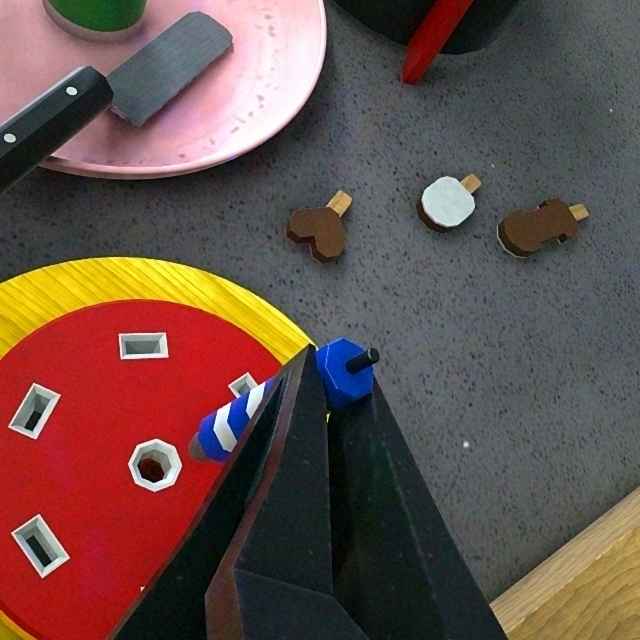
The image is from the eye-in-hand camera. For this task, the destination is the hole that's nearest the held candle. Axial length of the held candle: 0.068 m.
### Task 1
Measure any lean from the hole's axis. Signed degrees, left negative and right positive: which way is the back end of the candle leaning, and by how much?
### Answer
+15.5°
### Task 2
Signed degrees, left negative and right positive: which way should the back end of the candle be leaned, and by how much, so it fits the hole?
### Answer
-15.5°
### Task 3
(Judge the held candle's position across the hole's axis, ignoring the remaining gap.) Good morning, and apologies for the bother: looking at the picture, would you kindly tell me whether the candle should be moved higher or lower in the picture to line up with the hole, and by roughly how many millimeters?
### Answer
Higher, by 3 mm
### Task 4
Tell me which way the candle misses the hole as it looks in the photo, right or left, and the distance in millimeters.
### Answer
Right, 5 millimeters
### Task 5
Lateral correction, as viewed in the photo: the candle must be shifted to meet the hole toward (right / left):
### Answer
Left
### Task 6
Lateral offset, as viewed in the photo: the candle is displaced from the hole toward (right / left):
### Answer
Right
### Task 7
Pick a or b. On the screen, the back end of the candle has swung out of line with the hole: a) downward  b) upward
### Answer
b
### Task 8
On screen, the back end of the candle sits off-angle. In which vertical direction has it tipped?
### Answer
Up
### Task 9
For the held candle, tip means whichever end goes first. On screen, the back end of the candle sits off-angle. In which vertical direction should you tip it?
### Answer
Down
